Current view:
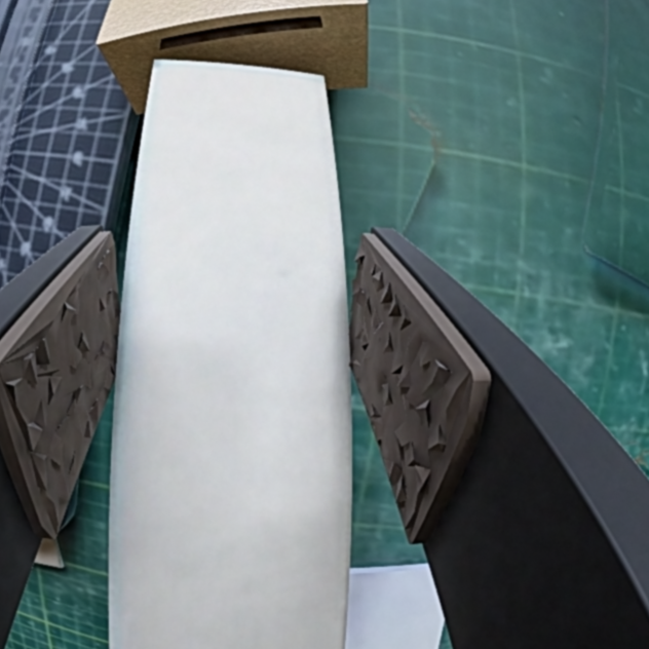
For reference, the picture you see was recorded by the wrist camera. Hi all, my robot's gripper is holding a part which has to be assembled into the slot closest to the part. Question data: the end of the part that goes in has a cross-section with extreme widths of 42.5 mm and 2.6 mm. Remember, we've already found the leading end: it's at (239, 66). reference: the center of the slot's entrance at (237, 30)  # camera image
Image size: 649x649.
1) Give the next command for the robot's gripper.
Roll the part 17 deg counterclockwise, as seen from its back end. Shift the part 1 mm left and 4 mm towards the camera. Then guide it straight in.
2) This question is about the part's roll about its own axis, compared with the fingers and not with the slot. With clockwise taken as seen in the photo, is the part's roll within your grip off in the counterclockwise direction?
No
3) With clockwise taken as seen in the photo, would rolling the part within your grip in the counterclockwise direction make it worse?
No
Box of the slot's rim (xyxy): [154, 15, 323, 50]
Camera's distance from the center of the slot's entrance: 13.0 cm
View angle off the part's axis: 39 deg
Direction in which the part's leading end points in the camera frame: [0.02, -0.96, 0.27]
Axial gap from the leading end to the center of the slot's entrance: 11 mm
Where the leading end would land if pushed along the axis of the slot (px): (239, 41)
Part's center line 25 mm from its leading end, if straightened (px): (238, 137)
